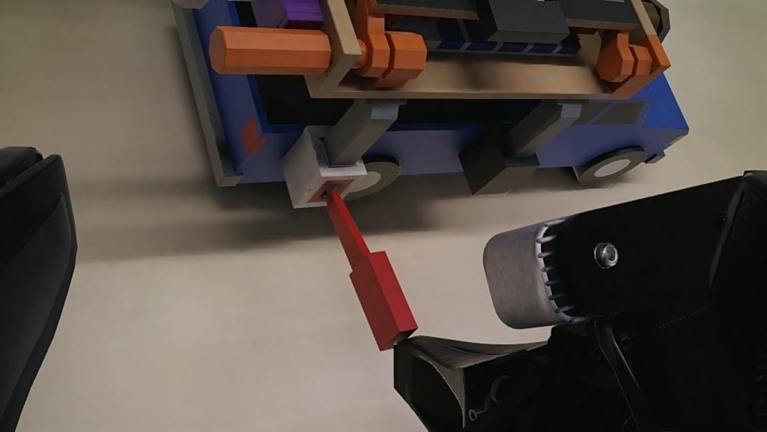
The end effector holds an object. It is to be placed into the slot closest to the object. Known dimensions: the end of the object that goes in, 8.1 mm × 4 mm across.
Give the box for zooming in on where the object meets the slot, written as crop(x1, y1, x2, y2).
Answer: crop(280, 170, 380, 270)
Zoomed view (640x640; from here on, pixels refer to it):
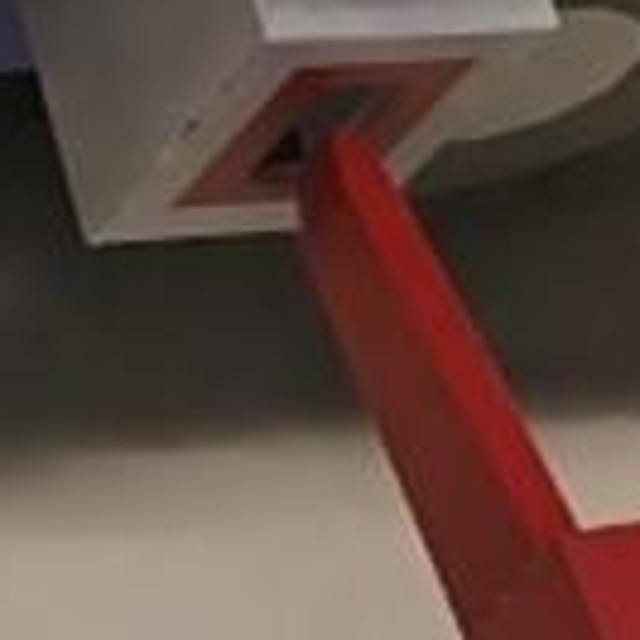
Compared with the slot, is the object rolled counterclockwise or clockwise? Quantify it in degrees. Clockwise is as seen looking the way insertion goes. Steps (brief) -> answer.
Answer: Across its leading end, its midline runs from x=307, y=152 to x=338, y=149
Matched to the slot, that would run from x=307, y=152 to x=338, y=149
So it's rolled about 0°
Final answer: 0 deg
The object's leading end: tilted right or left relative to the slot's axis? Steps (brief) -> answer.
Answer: Leading end at x=322, y=151
30 mm back along its center line: x=483, y=537
If it were straight, that would be at x=439, y=565
The difference has a component of 50.4 px right
At about 15.51 px/mm, that's 50.4 / 15.51 = 3.2 mm
Its tail end leans asin(3.2 / 30) = 6° that way, so its leading end points left
Final answer: left
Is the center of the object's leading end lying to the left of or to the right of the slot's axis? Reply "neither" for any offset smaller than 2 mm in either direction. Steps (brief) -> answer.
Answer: Leading end at x=322, y=151, slot at x=322, y=133
Gap along the axis ≈ 1.3 mm
Pushed straight in, it lands at x=317, y=133
Its miss has a component of 5.1 px left
Scale that way ≈ 15.03 px/mm
Offset = 5.1 / 15.03 = 0.3 mm
Final answer: neither
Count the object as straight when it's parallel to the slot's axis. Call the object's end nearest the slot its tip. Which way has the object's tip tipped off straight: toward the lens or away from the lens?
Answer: Away from the lens, by 4°.
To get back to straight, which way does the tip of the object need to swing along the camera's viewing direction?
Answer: Toward the camera
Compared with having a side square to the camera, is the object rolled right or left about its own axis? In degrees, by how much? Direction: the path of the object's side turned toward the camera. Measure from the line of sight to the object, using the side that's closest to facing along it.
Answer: right, 35 deg
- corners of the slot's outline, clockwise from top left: x=333, y=88, x=399, y=85, x=313, y=176, x=247, y=179
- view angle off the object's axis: 64 deg
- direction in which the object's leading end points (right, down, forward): [-0.37, -0.84, 0.40]
